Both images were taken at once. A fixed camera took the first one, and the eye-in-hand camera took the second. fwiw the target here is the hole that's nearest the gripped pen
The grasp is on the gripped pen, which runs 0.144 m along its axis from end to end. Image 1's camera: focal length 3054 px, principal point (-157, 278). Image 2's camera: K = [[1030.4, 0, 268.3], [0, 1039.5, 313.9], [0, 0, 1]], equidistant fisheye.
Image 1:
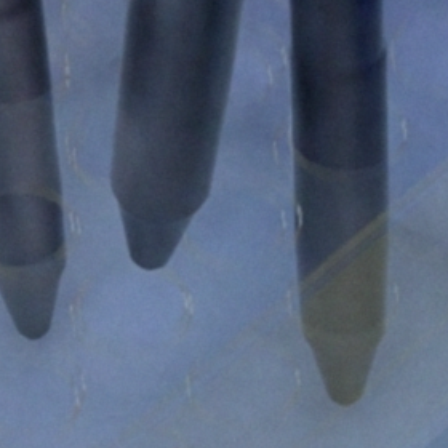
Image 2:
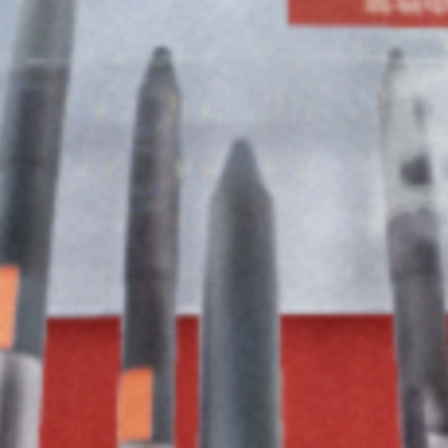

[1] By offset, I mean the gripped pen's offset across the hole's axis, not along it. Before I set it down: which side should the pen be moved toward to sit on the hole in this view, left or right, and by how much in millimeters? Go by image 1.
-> Left, 2.0 millimeters
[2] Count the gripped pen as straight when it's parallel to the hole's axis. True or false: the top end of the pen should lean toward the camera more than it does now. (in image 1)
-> False
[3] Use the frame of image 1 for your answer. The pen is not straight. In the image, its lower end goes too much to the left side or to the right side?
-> left
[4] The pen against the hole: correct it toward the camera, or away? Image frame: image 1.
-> away
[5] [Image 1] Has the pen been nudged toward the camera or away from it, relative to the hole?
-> Toward it
